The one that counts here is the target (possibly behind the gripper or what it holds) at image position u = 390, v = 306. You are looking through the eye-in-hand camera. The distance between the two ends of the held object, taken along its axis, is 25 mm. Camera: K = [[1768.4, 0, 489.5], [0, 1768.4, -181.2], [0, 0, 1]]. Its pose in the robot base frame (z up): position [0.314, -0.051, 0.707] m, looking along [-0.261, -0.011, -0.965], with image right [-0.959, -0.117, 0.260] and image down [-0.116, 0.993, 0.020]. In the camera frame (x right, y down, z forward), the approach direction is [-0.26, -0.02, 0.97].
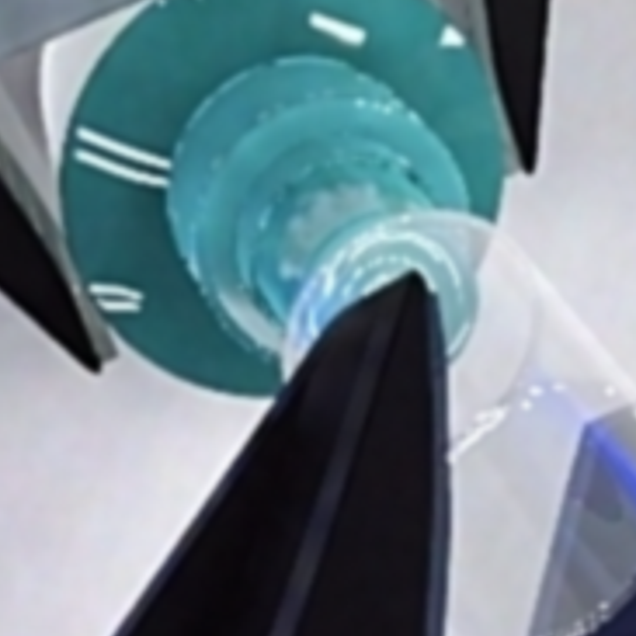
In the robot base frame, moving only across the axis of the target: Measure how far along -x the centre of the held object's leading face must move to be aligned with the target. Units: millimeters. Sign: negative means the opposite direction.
-1

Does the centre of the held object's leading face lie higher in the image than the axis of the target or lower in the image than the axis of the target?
lower

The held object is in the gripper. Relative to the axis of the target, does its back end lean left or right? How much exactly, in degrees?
7° right

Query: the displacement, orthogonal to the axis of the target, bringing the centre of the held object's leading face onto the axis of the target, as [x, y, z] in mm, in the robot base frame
[1.2, -1.2, 0.0]

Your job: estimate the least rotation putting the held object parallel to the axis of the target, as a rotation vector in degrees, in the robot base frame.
[9, 8, 0]

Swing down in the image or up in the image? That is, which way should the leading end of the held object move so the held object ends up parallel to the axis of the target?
down

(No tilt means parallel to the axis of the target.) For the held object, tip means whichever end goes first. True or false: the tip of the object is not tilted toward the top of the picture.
False
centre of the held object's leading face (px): [414, 337]
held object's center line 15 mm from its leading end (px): [487, 439]
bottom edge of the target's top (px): [390, 400]
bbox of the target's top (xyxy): [297, 213, 481, 399]
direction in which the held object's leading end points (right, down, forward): [-0.37, -0.20, 0.91]
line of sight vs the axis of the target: 20°
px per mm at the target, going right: 12.7
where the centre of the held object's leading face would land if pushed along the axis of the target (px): [403, 322]
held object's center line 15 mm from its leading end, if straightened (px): [463, 404]
